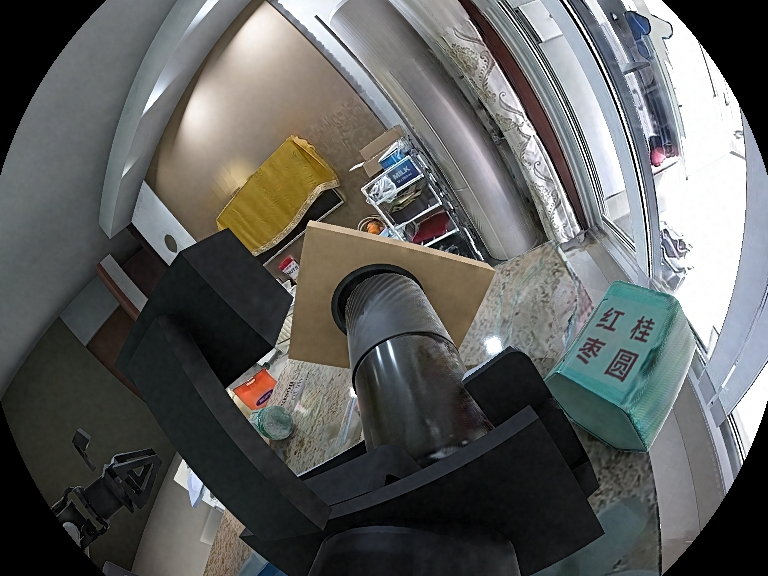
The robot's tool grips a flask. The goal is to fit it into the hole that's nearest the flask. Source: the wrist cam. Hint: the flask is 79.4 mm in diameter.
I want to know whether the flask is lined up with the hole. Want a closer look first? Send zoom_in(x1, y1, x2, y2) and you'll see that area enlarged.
zoom_in(220, 240, 520, 540)
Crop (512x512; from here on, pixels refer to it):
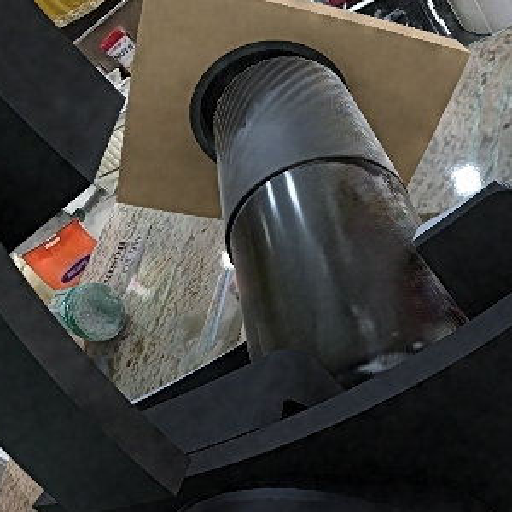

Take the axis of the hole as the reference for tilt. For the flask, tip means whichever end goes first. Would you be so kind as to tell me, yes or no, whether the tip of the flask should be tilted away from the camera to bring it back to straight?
No

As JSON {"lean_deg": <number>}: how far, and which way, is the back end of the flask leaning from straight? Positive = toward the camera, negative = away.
{"lean_deg": 2.5}

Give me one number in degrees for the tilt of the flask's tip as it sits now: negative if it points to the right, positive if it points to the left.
+2.8°

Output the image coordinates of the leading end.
[284, 122]

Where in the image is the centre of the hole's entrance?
[271, 115]

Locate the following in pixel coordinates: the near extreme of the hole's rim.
[257, 51]

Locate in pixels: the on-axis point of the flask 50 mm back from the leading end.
[301, 173]

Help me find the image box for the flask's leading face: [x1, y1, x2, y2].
[213, 56, 351, 179]

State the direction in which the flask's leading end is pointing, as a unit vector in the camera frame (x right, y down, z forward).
[-0.15, -0.41, 0.90]

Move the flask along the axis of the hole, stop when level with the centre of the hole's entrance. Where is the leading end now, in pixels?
[282, 112]

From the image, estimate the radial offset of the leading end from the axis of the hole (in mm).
6.6 mm
